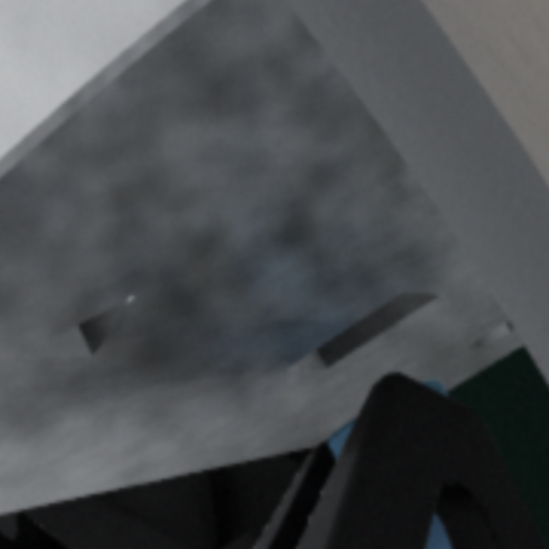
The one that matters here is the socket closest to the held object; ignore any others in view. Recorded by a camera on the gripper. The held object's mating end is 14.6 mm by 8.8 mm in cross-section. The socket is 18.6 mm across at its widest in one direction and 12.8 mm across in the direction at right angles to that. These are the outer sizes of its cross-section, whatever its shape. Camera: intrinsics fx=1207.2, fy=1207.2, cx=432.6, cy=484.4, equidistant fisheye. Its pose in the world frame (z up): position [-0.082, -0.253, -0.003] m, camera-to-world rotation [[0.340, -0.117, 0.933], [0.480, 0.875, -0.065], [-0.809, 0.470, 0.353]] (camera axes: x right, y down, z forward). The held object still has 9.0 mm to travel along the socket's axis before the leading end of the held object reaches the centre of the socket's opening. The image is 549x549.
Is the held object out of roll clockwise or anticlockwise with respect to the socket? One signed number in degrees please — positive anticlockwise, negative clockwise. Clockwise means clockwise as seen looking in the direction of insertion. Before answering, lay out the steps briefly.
Across its leading end, its midline runs from (337, 433) to (421, 376)
Matched to the socket, that would run from (333, 433) to (425, 376)
So it's rolled about 8° anticlockwise
So: 8

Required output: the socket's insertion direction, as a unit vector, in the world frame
[0.00, -1.00, 0.00]

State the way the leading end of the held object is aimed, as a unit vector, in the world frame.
[0.02, -1.00, 0.01]

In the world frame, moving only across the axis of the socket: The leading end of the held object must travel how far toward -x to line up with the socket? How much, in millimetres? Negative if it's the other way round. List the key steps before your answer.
Move to the right ≈ 2.6 mm, along [0.35, 0.00, -0.94]
Move away from the viewer ≈ -0.6 mm, along [0.94, 0.00, 0.35]
x: 2.6 × 0.35 + -0.6 × 0.94 = 0.3 mm
So: -0.3

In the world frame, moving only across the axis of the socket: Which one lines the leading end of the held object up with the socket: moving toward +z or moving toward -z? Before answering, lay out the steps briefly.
Move to the right ≈ 2.6 mm, along [0.35, 0.00, -0.94]
Move away from the viewer ≈ -0.6 mm, along [0.94, 0.00, 0.35]
z: 2.6 × -0.94 + -0.6 × 0.35 = -2.7 mm
So: -z

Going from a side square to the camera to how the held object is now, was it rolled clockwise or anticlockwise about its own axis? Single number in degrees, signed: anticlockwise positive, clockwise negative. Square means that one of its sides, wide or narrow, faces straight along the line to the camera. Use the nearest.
30

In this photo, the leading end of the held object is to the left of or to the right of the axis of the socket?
left

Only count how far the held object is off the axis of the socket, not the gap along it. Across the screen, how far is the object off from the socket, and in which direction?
2.6 mm to the left

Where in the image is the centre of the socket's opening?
(362, 332)

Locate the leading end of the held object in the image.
(378, 405)

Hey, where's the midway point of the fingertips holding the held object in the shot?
(394, 430)

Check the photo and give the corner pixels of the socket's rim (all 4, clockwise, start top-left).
(282, 371), (403, 292), (440, 295), (326, 368)

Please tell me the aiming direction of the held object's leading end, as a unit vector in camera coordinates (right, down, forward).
[-0.48, -0.87, 0.08]

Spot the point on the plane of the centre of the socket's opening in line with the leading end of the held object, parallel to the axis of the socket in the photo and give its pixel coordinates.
(344, 343)
